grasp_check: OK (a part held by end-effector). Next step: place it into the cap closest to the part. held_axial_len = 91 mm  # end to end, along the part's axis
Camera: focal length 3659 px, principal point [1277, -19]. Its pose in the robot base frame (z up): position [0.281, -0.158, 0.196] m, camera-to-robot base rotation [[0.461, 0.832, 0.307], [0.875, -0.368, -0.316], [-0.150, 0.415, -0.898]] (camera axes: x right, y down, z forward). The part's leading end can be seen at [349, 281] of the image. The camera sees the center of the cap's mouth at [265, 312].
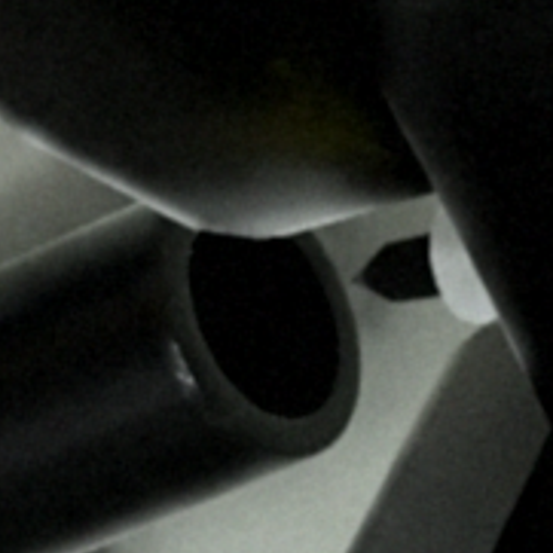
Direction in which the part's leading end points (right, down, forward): [-0.95, 0.19, 0.24]
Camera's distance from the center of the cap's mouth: 12.6 cm
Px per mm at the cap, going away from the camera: 17.6
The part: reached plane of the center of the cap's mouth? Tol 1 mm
No
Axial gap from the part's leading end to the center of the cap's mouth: 4.6 mm
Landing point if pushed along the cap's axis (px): [236, 330]
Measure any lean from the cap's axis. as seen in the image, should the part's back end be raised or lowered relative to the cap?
it should be raised.
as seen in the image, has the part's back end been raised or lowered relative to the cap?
it's been lowered.
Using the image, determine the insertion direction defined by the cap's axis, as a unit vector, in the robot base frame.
[0.00, -1.00, 0.01]
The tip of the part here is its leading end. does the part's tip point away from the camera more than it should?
no
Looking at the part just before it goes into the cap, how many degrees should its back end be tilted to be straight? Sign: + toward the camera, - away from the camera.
+4°
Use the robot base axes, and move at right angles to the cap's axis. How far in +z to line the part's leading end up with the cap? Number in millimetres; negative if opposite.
-1.9
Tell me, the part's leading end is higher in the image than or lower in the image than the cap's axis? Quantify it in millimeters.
Lower, 0.2 mm
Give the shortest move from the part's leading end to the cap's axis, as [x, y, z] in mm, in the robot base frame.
[0.4, 0.0, -1.9]
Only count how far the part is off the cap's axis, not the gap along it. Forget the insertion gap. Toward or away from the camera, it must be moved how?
Away from the camera
